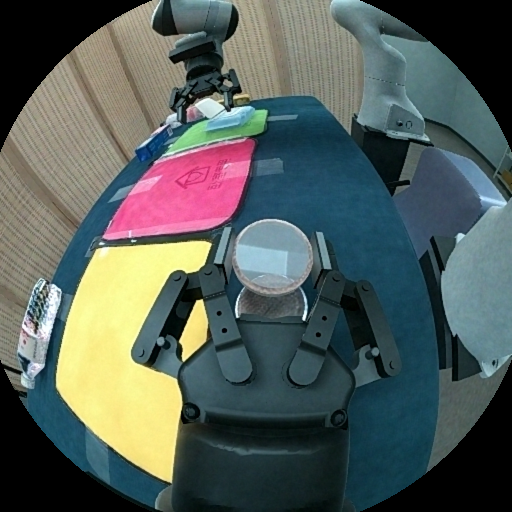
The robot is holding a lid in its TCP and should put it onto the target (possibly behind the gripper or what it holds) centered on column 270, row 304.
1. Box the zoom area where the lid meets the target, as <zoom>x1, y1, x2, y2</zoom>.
<zoom>170, 180, 380, 390</zoom>
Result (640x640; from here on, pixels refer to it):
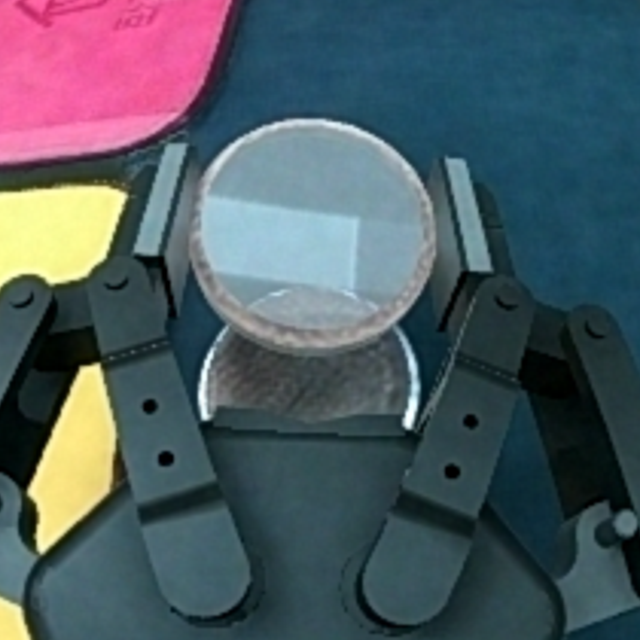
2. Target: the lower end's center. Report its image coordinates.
(310, 238)
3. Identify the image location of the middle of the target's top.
(305, 380)
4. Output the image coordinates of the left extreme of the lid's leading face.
(192, 264)
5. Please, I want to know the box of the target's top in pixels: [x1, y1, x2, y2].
[203, 286, 412, 485]
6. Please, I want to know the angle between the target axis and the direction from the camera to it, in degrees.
19
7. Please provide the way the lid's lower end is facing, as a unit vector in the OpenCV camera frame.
[0.02, 0.41, 0.91]
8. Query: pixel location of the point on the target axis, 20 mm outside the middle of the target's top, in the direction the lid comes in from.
(295, 352)
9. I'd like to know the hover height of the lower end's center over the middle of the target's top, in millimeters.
18.2
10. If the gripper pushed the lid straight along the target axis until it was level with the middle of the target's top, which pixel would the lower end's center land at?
(318, 273)
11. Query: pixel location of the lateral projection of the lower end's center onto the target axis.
(296, 355)
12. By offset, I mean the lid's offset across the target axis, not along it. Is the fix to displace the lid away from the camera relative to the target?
No
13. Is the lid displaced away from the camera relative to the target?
Yes
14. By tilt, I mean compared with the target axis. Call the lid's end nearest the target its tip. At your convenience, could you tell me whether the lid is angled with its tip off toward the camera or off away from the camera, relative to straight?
Away
